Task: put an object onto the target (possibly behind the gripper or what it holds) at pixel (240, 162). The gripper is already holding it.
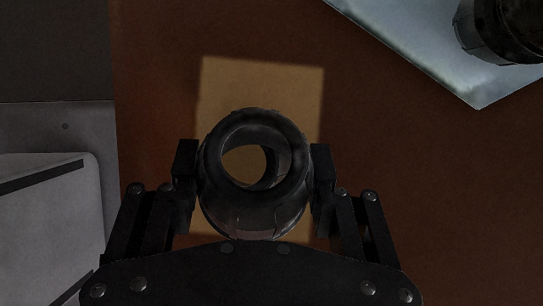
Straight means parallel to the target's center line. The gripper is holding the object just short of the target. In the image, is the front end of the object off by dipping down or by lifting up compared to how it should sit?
down
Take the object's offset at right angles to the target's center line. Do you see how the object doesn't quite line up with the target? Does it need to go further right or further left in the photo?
It needs to go further left.
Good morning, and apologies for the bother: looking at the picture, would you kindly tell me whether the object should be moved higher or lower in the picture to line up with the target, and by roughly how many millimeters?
Higher, by 9.1 mm
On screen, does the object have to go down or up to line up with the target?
Up
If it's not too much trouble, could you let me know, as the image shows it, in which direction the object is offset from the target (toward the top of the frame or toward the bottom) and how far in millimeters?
Toward the bottom of the frame, 9.1 mm
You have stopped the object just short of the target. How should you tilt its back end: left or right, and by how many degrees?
Left, 8°
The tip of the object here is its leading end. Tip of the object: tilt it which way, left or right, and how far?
8° to the right
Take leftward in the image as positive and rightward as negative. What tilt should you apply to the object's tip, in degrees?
-8°
